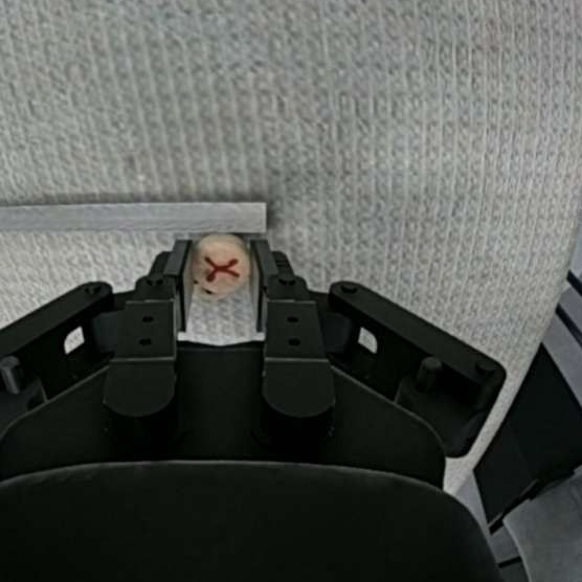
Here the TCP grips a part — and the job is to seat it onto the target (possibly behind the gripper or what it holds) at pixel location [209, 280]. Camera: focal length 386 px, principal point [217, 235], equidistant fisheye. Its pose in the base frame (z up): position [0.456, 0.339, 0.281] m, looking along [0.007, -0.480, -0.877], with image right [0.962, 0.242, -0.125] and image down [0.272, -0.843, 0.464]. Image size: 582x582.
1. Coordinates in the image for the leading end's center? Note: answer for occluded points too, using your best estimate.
[221, 256]
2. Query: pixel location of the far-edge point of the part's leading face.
[216, 280]
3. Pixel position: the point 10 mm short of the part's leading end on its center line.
[221, 267]
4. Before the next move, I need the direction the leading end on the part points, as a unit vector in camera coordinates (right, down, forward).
[0.01, -0.39, 0.92]
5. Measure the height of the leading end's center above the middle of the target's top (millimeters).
4.7 mm
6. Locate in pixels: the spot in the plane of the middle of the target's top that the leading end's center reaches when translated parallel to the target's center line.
[222, 251]
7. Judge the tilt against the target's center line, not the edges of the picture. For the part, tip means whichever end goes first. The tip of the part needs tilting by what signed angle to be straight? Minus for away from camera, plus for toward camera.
+6°
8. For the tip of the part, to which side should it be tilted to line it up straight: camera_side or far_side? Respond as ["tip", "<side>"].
["tip", "camera_side"]
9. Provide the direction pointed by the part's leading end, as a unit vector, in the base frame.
[-0.09, -0.11, -0.99]
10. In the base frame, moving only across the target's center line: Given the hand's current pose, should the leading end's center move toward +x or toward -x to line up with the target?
-x
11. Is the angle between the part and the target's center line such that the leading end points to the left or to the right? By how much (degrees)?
left, 5°
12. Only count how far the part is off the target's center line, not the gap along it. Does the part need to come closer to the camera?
No.
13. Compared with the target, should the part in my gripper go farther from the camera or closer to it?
It should go farther from the camera.
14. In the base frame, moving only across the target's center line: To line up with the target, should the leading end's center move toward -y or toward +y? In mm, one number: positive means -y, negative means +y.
16.9
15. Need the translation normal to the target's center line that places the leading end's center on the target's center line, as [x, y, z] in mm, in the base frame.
[-2.0, -16.9, 0.0]
